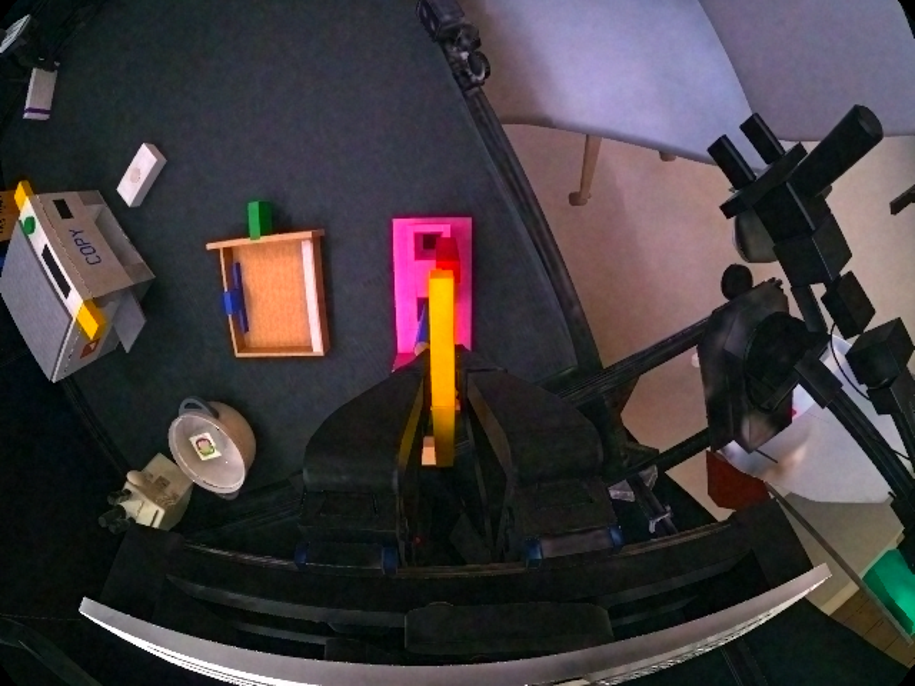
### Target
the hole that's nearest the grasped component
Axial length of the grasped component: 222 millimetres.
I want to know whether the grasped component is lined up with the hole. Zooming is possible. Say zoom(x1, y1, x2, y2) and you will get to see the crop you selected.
zoom(400, 190, 550, 340)
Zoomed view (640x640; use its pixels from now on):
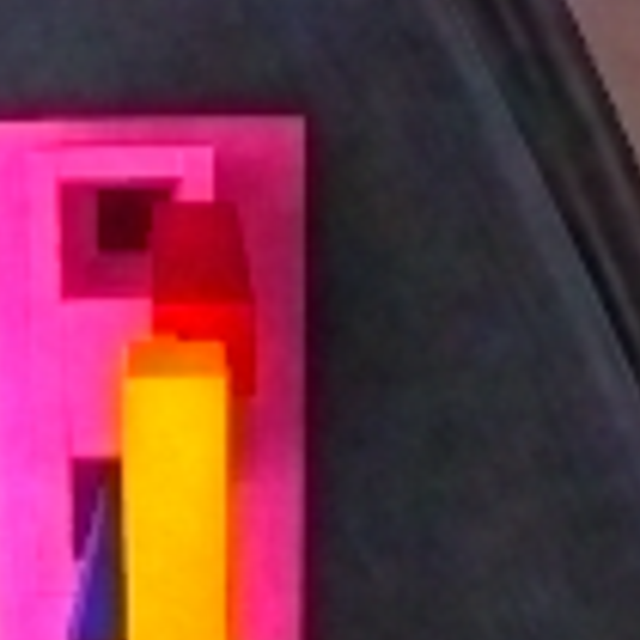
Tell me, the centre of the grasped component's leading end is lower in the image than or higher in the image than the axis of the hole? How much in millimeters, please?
0.3 mm lower
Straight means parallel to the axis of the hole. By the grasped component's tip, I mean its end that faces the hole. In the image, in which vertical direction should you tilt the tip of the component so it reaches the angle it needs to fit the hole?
Down
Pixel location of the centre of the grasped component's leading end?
(194, 242)
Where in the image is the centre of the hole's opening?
(120, 240)
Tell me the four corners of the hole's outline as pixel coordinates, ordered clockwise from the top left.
(59, 181), (181, 179), (182, 299), (61, 301)
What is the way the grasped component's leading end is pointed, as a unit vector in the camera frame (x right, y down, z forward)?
[-0.05, -0.49, 0.87]
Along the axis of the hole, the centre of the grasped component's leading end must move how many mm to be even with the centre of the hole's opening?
Unclear from nearly end-on: about 0 to 25 mm. A look from the side would settle it.
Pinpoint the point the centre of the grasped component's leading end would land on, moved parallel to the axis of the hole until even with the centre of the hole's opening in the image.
(194, 241)
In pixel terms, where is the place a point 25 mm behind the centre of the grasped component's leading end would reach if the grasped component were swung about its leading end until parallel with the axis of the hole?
(194, 254)
